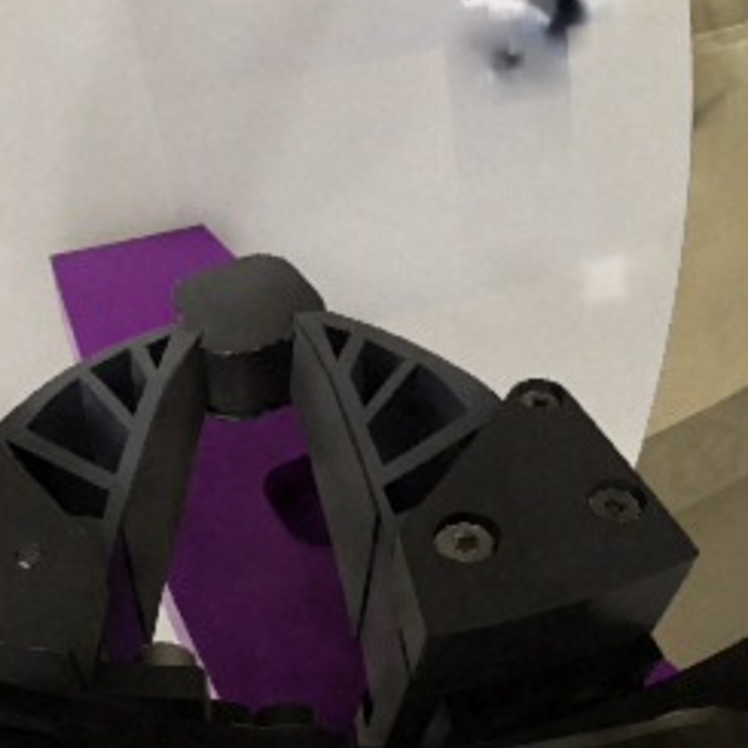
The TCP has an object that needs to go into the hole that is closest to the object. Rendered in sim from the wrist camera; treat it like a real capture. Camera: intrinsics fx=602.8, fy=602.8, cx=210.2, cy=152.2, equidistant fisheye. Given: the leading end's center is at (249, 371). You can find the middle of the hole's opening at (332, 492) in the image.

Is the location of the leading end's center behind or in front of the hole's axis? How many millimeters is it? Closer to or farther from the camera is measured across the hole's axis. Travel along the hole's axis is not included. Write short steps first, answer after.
Leading end at (249, 371), hole at (332, 492)
Gap along the axis ≈ 26.5 mm
Pushed straight in, it lands at (253, 454)
Its miss has a component of 38.1 px away from the viewer
Scale that way ≈ 3.05 px/mm
Offset = 38.1 / 3.05 = 12.5 mm
Answer: Behind, 12.5 mm
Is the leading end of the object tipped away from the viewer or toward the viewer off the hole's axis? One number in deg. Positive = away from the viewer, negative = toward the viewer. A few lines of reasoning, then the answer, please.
If it were straight, the object would be seen about 52° from end-on
It's seen about 43° from end-on
Its back end leans 52 - 43 = 9° toward the viewer, so its leading end points away from the viewer
Answer: 9
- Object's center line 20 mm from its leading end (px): (247, 302)
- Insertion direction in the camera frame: [0.07, 0.95, 0.29]
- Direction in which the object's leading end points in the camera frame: [0.07, 0.90, 0.44]
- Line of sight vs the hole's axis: 41 degrees
